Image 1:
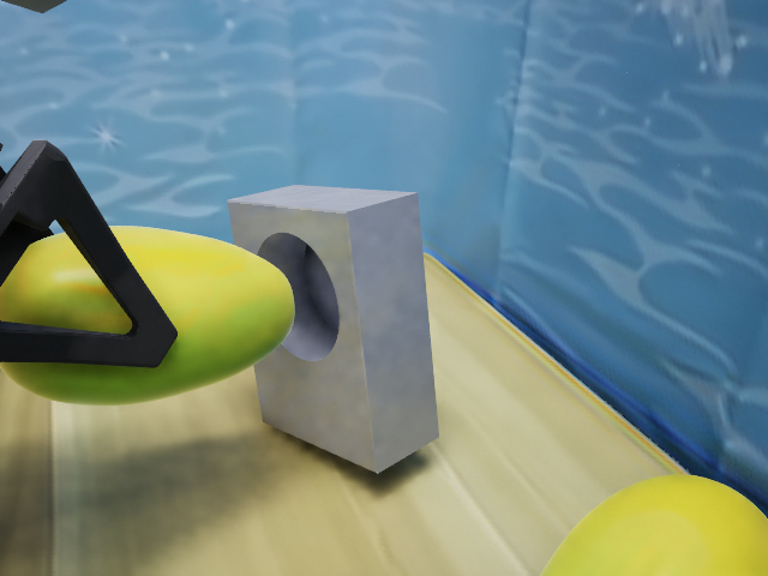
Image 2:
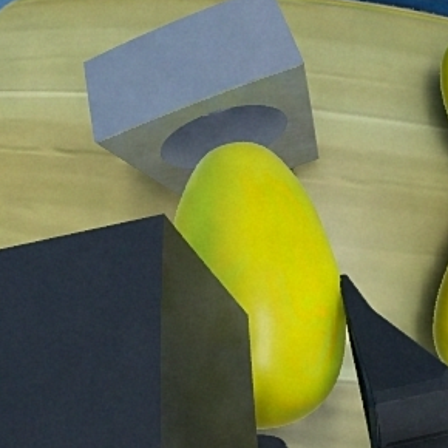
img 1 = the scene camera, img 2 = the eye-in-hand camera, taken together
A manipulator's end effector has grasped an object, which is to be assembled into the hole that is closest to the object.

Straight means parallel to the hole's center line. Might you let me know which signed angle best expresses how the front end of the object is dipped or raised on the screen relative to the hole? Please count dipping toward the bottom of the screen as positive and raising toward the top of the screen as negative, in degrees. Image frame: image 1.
+14°
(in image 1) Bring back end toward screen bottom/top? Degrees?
Toward screen bottom, 14°
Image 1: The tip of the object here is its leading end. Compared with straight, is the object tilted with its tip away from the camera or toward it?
It's tilted with its tip toward the camera.
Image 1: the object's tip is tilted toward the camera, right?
yes
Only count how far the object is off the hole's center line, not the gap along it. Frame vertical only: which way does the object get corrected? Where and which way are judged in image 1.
Toward the top
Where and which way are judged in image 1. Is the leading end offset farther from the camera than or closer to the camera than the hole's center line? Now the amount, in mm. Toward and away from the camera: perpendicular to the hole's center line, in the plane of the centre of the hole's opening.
closer, 2.4 mm
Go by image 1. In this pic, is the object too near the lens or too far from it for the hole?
Too near
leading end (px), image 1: [280, 306]
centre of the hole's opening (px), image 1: [294, 297]
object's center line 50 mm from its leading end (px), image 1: [168, 311]
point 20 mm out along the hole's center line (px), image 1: [257, 310]
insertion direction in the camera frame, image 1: [0.71, -0.27, 0.65]
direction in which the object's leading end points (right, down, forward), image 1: [0.79, -0.03, 0.61]
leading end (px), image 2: [236, 158]
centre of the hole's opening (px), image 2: [224, 140]
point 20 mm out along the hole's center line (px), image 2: [236, 180]
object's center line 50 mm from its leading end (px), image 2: [249, 265]
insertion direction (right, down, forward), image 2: [-0.26, -0.93, 0.27]
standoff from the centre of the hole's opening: 10.0 mm
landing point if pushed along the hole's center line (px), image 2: [230, 138]
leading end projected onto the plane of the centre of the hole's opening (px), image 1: [298, 299]
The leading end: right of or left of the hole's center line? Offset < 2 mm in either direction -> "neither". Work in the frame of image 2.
right
